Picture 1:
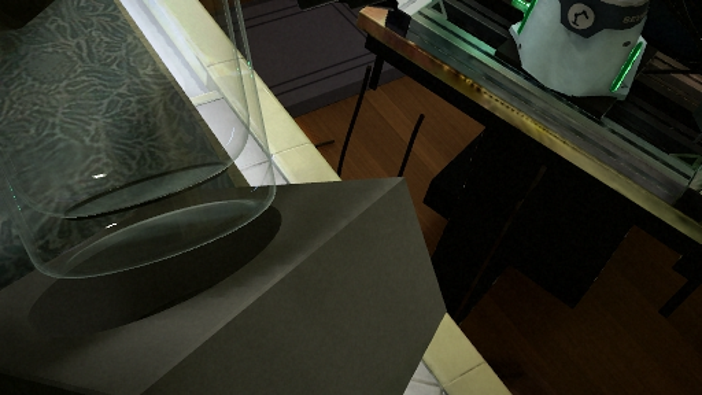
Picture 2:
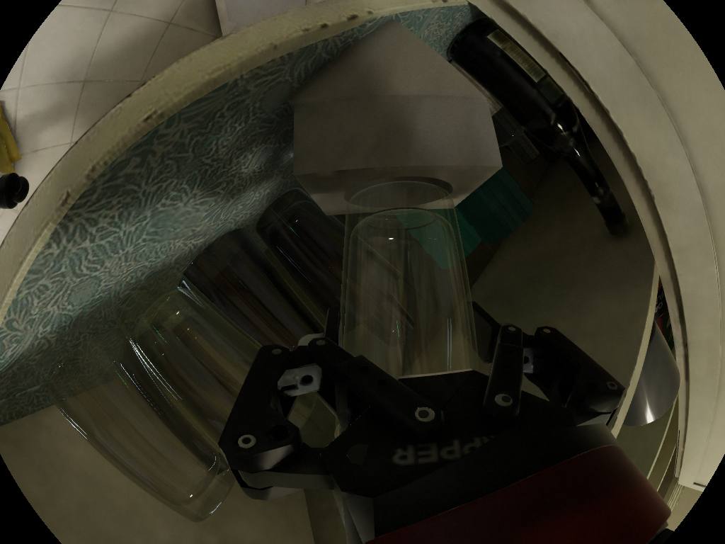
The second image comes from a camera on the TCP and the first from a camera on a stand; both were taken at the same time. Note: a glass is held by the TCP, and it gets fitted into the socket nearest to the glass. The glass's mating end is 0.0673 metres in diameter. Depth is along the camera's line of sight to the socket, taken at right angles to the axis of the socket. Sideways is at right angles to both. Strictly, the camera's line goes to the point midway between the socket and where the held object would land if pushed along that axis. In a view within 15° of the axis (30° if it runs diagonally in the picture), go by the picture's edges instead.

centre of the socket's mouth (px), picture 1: x=157, y=261
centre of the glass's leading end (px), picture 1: x=162, y=234
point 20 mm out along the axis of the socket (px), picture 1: x=126, y=192
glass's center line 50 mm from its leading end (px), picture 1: x=99, y=46
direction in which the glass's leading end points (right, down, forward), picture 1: [0.25, 0.94, 0.22]
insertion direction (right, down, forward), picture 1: [0.31, 0.90, 0.32]
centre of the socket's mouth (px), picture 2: x=398, y=194
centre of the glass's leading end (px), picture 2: x=399, y=200
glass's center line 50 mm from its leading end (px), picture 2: x=404, y=284
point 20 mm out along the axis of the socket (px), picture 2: x=401, y=226
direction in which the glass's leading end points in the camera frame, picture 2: [-0.04, -0.99, 0.12]
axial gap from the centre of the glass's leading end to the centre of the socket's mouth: 5.3 mm
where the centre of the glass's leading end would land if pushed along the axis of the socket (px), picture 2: x=398, y=192
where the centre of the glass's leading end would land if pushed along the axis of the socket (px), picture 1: x=170, y=252
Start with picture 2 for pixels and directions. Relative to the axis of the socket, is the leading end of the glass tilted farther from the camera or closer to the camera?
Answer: farther
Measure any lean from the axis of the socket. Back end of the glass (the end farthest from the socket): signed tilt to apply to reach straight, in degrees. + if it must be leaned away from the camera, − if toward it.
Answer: 6.7°
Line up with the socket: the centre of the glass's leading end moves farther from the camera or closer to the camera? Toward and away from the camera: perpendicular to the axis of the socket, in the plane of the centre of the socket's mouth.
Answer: farther
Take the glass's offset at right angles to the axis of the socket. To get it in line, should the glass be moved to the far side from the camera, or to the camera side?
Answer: To the far side from the camera, 4.9 mm.
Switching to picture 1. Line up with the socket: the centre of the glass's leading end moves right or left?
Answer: left
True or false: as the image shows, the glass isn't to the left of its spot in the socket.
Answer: True
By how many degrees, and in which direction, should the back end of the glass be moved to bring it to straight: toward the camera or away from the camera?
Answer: 4.4°, toward the camera
